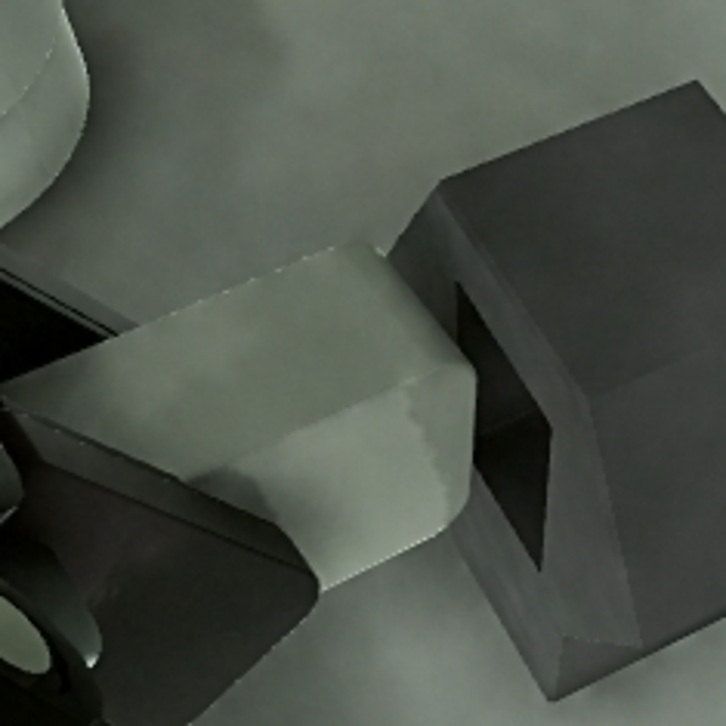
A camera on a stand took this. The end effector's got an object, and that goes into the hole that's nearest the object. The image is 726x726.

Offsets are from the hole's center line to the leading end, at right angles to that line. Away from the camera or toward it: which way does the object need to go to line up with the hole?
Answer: toward

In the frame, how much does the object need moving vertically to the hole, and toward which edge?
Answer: 7.3 mm, toward the bottom edge

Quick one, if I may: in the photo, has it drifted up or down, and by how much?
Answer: Up, 7.3 mm

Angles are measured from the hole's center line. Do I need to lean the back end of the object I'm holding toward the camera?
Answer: No.

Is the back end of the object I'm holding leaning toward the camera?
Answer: Yes.

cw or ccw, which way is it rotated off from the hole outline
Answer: ccw

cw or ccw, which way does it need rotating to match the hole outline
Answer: cw

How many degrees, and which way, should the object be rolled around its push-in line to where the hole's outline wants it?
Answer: 3° clockwise.
